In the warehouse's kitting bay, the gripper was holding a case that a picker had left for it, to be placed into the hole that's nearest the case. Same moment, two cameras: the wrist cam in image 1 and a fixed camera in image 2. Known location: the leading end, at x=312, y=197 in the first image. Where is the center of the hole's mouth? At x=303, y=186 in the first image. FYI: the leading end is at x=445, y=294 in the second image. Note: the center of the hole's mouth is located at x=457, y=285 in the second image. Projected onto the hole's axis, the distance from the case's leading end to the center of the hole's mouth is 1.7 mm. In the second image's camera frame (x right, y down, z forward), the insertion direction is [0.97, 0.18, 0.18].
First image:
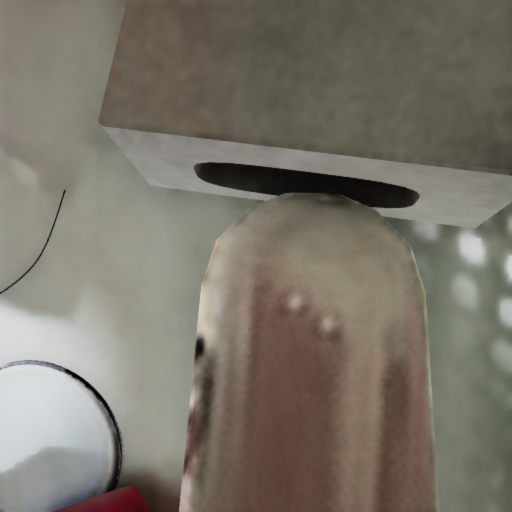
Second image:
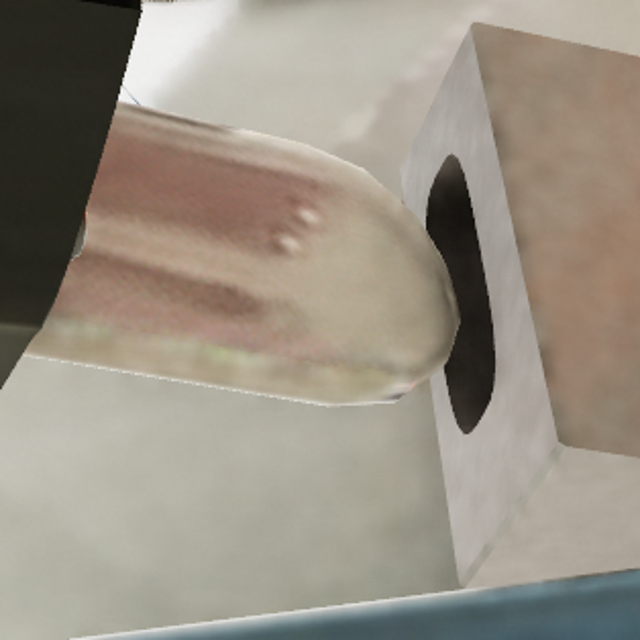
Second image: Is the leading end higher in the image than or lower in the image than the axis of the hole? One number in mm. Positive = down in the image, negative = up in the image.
1.1
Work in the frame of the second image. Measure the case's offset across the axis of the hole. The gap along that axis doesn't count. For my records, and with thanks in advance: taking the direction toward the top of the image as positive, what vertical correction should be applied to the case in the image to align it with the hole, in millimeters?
+1.1 mm
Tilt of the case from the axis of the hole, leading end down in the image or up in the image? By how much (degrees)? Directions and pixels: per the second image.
Down, 1°
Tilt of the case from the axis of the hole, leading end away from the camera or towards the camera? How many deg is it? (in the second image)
Away, 11°
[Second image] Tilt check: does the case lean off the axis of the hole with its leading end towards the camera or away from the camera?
Away
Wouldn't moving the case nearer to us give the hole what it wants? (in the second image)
No
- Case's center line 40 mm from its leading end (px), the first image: x=307, y=459
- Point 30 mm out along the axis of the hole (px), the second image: x=199, y=240
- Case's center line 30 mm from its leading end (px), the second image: x=199, y=244
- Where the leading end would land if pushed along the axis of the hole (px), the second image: x=460, y=296
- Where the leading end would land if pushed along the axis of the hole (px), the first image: x=314, y=187
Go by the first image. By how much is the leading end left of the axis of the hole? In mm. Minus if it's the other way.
-1.8
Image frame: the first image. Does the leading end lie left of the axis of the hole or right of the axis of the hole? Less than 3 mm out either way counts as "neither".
neither
